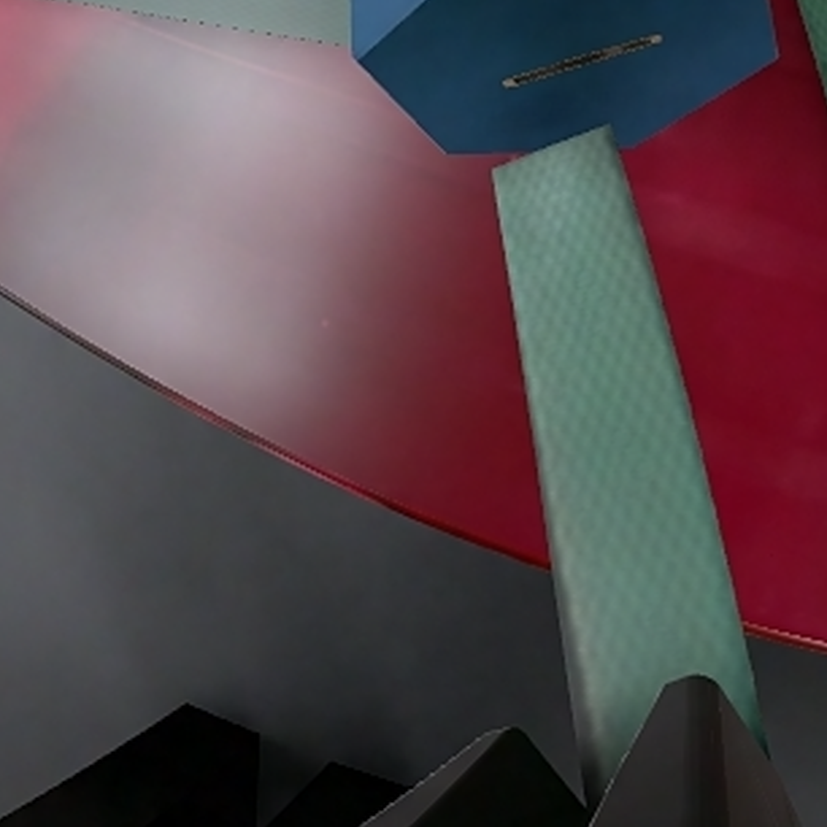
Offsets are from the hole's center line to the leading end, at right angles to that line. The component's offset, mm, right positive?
-5.5 mm
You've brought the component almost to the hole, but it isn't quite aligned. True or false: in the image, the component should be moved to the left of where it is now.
False
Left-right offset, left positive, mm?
5.5 mm
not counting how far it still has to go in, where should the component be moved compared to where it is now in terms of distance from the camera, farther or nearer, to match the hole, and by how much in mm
nearer, 8.9 mm
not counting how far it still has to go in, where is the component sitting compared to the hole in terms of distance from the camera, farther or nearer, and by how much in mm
farther, 8.9 mm
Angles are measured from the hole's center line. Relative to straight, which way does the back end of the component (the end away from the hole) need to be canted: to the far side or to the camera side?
Far side
